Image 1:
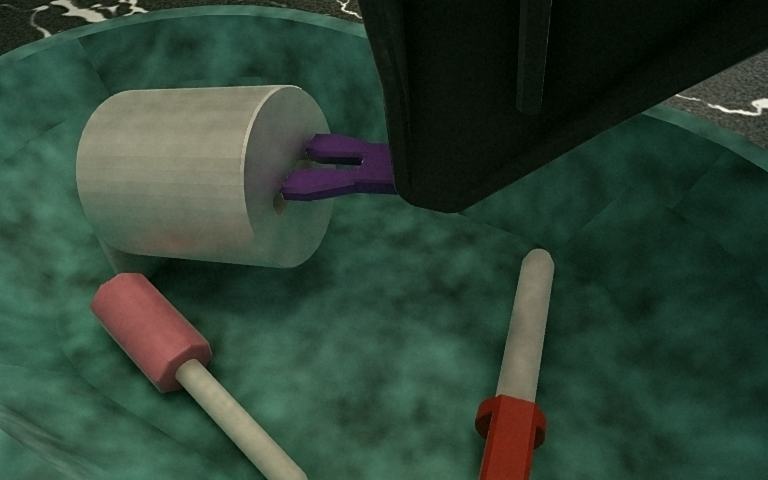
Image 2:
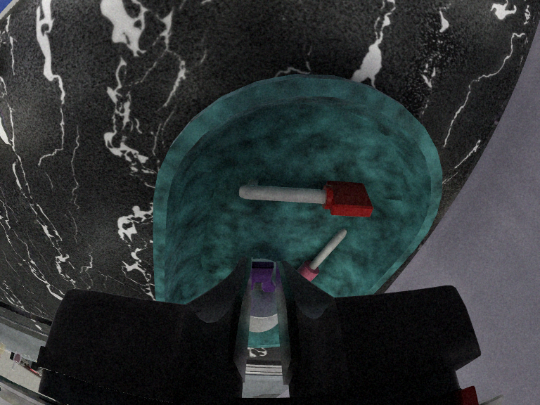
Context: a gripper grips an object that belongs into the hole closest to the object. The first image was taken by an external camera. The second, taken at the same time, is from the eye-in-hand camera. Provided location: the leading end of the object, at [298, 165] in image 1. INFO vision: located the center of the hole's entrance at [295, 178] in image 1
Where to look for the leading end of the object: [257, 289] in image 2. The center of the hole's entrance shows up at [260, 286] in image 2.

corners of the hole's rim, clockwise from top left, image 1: [312, 141], [317, 157], [278, 218], [271, 201]
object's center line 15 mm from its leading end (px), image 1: [357, 167]
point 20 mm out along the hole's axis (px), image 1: [374, 180]
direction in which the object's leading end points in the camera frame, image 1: [-0.93, -0.07, 0.35]
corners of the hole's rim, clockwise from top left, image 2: [243, 282], [278, 283], [278, 290], [243, 289]
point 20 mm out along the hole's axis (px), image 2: [263, 274]
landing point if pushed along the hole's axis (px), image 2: [257, 289]
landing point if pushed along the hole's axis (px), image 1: [296, 165]
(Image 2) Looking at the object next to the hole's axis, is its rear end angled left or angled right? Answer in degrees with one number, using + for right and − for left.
-1
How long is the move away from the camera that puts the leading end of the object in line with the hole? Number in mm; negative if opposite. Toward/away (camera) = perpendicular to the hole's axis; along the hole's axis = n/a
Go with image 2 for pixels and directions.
2.4
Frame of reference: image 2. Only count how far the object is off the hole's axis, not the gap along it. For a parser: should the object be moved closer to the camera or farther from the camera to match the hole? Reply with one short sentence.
It should be moved farther from the camera.
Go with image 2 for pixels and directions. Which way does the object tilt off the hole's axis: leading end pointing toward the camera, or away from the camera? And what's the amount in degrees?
1 degree toward
